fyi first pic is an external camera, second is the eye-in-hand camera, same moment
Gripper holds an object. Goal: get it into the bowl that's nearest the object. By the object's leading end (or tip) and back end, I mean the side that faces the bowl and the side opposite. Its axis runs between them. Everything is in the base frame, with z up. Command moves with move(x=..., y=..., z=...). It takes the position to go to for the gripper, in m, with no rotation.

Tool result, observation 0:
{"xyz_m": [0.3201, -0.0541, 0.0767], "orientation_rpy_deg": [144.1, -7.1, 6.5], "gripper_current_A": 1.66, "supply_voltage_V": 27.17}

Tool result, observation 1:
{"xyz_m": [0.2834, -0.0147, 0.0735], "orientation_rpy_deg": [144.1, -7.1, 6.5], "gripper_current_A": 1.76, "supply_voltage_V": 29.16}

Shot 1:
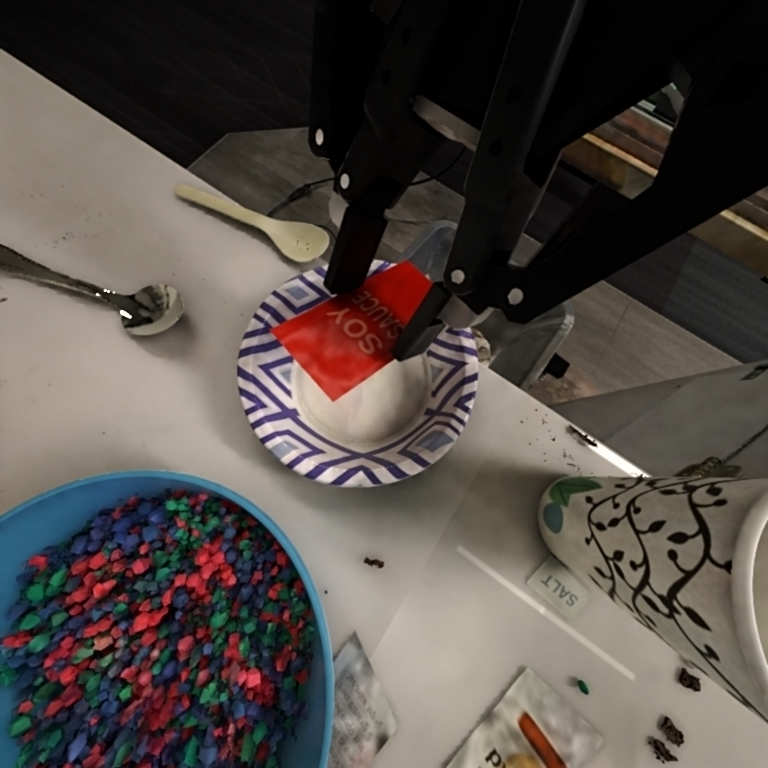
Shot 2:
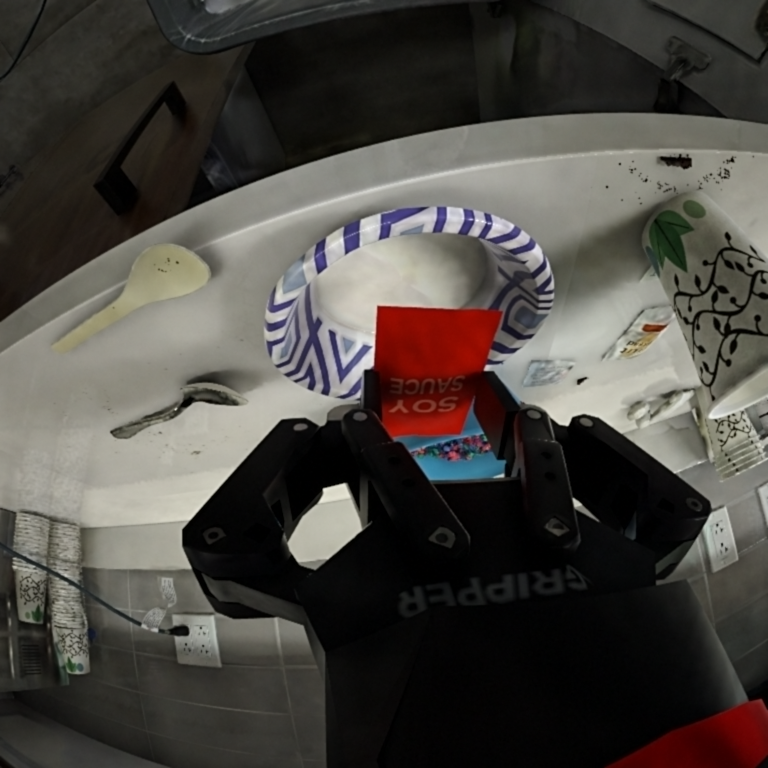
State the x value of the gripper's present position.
0.2834 m

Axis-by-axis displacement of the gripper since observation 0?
[-0.0367, 0.0394, -0.0032]

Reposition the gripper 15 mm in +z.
move(x=0.2834, y=-0.0147, z=0.0885)
